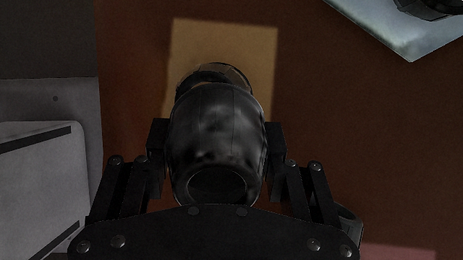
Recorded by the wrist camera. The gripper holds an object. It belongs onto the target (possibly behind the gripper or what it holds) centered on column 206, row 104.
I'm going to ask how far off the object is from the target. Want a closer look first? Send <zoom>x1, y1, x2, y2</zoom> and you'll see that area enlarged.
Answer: <zoom>130, 10, 320, 200</zoom>
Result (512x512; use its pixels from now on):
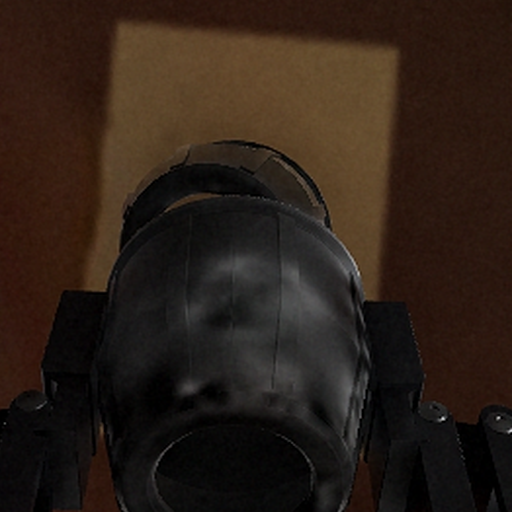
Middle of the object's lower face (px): (235, 308)
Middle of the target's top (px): (205, 253)
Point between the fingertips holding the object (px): (235, 349)
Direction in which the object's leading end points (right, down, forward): [-0.02, -0.58, 0.81]
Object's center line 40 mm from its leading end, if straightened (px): (201, 343)
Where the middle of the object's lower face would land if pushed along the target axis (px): (243, 299)
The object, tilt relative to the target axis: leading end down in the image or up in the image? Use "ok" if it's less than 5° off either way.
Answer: Up
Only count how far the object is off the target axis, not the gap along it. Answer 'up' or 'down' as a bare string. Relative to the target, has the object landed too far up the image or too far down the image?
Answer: down
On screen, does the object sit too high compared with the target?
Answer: No
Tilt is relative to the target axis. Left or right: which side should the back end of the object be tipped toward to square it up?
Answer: Left
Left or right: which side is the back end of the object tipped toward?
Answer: Right
